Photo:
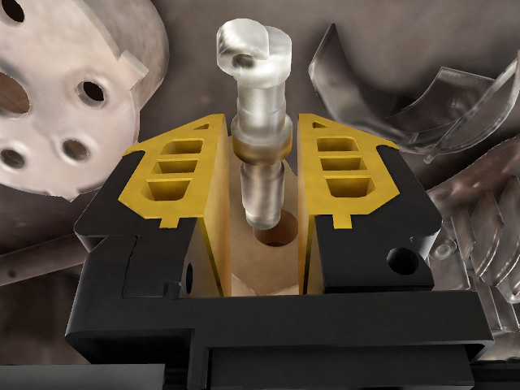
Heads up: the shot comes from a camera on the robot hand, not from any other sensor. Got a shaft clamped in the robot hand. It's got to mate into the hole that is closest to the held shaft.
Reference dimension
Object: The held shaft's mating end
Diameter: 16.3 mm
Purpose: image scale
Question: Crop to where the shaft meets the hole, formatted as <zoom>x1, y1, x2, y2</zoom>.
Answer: <zoom>160, 100, 330, 270</zoom>
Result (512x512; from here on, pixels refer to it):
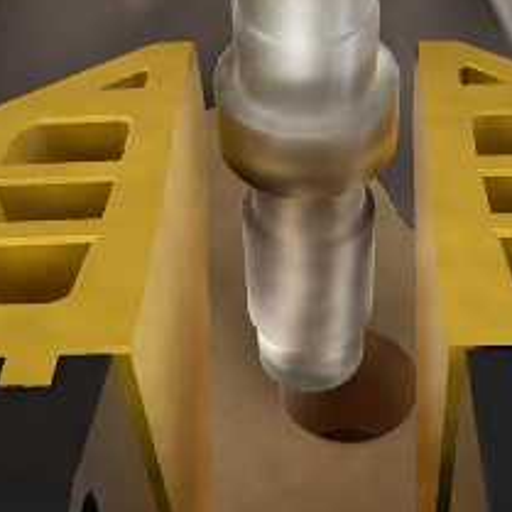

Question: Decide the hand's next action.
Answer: Shift the shaft 5.1 mm right and 3.0 mm towards the camera. Then slide it straight in.
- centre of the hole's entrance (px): (348, 383)
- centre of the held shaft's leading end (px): (310, 352)
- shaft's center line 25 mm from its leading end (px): (309, 229)
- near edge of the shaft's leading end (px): (310, 395)
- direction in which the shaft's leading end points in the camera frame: [0.01, 0.64, 0.77]
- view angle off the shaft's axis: 37 degrees
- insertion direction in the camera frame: [0.02, 0.63, 0.78]
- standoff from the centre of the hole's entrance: 3.0 mm
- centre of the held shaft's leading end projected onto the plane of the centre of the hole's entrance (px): (311, 365)
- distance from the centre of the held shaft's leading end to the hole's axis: 5.9 mm
